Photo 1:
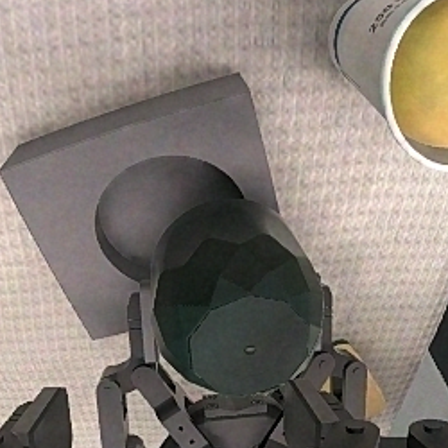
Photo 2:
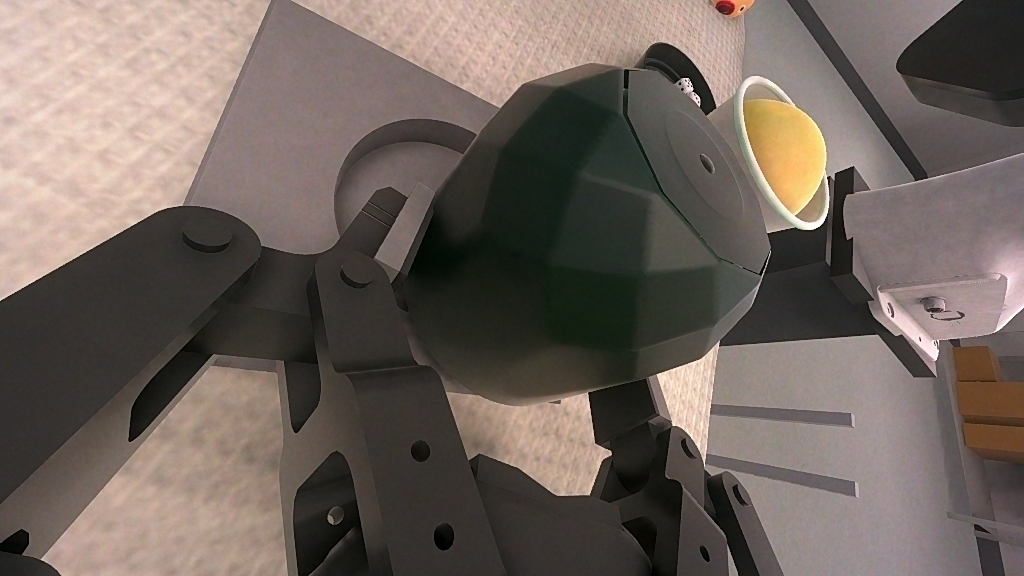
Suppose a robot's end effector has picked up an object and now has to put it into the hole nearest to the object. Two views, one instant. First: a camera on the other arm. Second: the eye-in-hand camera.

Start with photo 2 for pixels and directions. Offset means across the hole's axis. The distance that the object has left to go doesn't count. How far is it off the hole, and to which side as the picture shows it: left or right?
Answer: 18 mm to the right

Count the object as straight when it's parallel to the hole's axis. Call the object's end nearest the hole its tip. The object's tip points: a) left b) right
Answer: a

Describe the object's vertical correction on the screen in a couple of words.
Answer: Move it up

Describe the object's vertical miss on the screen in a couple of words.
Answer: Too far down

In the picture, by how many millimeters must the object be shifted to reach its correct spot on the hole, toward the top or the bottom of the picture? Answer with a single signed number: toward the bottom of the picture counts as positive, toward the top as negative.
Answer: -27 mm

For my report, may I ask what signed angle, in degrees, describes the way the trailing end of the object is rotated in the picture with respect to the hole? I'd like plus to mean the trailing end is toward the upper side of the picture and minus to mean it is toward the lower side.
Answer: +10°

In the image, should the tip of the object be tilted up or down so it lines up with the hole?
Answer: up
